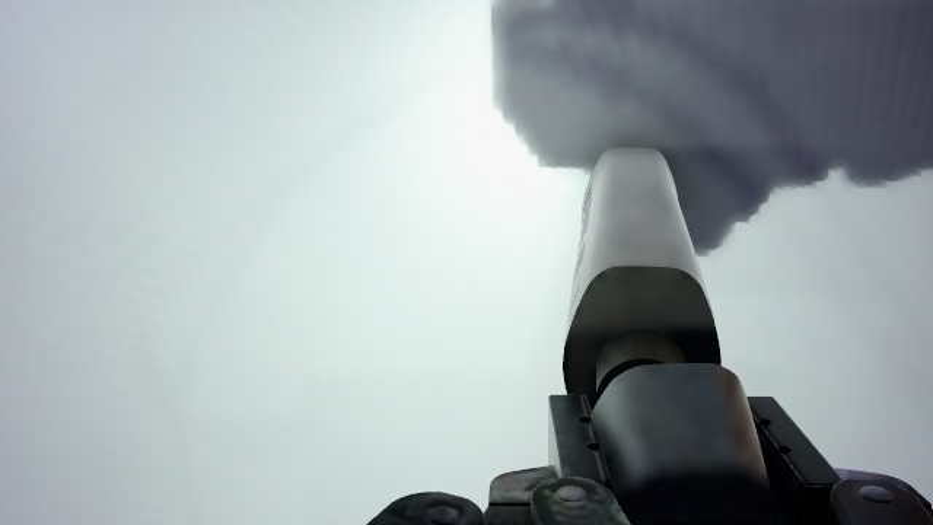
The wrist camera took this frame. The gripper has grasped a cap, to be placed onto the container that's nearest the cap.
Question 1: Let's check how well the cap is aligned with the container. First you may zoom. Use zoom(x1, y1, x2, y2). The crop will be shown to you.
zoom(490, 235, 780, 525)
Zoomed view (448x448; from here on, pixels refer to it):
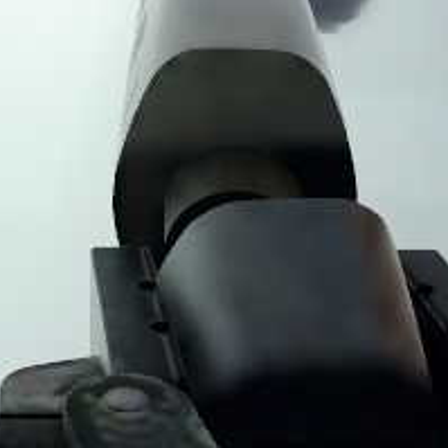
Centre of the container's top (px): (237, 255)
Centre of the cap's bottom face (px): (270, 332)
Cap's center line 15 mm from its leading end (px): (293, 439)
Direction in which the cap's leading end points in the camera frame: [0.01, -0.62, 0.78]
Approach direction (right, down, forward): [0.15, -0.38, 0.91]
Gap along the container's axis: 8 mm
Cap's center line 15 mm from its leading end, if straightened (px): (279, 411)
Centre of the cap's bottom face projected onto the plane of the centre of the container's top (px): (266, 295)

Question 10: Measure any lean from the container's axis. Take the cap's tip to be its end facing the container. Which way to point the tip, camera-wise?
Away from the camera.

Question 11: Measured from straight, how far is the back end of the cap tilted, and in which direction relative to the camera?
17°, away from the camera

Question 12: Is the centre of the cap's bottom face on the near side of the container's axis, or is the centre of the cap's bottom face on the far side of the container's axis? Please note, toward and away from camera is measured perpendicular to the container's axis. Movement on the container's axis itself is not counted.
Far side

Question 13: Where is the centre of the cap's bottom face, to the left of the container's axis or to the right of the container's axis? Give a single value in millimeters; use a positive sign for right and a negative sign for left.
3

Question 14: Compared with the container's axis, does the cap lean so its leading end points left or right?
Left

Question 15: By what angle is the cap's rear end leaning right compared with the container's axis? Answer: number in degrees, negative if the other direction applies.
5
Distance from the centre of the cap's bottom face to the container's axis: 7 mm
